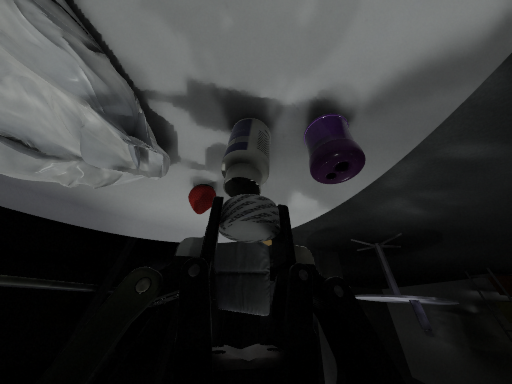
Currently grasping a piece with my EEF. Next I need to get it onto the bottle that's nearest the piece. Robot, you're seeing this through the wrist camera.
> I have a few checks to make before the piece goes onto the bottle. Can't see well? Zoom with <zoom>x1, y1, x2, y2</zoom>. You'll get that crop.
<zoom>190, 140, 320, 270</zoom>
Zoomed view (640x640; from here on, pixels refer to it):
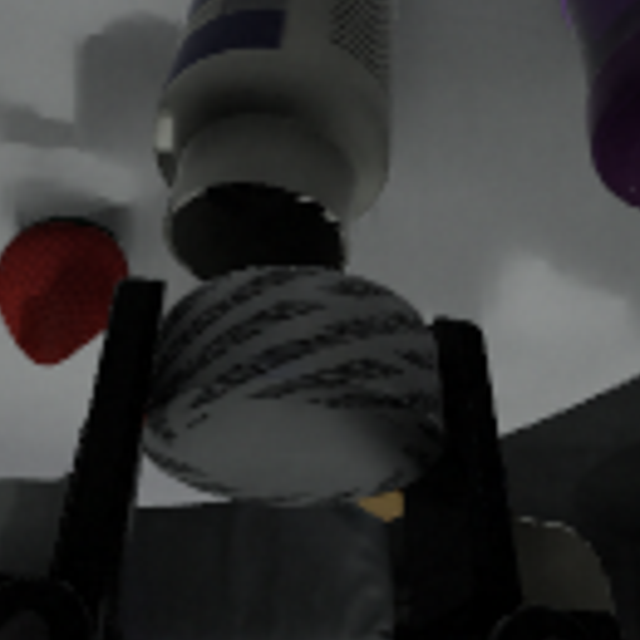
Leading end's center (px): [296, 346]
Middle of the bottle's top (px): [256, 246]
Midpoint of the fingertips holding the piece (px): [295, 324]
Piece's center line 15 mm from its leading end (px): [292, 444]
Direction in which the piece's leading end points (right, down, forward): [0.01, -0.78, 0.62]
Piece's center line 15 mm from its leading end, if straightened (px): [284, 446]
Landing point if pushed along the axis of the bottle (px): [312, 208]
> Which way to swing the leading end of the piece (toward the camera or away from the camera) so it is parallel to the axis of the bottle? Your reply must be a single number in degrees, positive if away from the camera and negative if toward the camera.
-3
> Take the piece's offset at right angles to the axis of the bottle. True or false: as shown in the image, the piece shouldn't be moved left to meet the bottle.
False
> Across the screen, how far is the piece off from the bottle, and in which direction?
8.5 mm to the right
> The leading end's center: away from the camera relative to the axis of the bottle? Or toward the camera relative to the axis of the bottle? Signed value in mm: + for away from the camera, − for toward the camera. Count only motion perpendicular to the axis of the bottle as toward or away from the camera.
-12.7
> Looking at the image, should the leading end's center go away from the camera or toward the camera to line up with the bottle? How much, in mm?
Away, 12.7 mm
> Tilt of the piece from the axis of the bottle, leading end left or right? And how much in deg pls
Left, 4 deg
